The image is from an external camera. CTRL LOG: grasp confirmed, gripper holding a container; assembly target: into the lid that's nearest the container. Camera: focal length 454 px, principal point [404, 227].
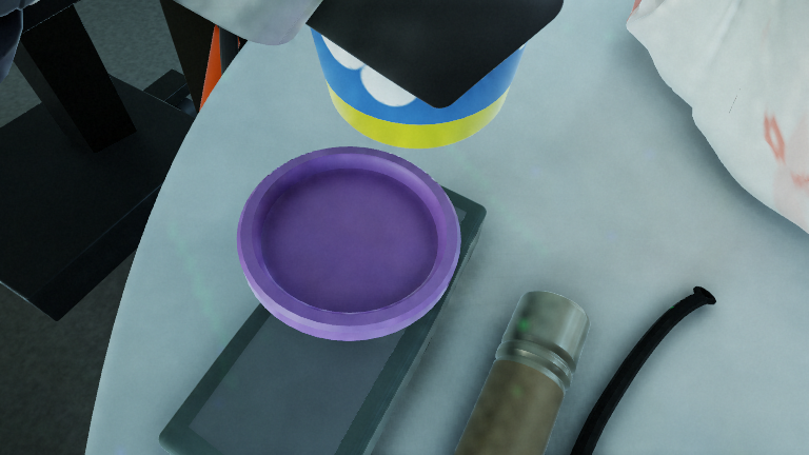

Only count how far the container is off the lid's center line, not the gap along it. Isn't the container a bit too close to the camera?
No
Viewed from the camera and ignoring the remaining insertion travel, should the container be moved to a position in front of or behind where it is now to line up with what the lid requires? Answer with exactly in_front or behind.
in_front
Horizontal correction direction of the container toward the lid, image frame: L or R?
L
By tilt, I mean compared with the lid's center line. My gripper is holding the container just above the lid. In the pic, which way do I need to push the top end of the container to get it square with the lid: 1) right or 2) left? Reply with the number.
1
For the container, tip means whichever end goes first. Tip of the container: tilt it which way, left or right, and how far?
6° to the left
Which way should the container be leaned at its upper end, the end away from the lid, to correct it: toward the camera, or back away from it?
Back away from it
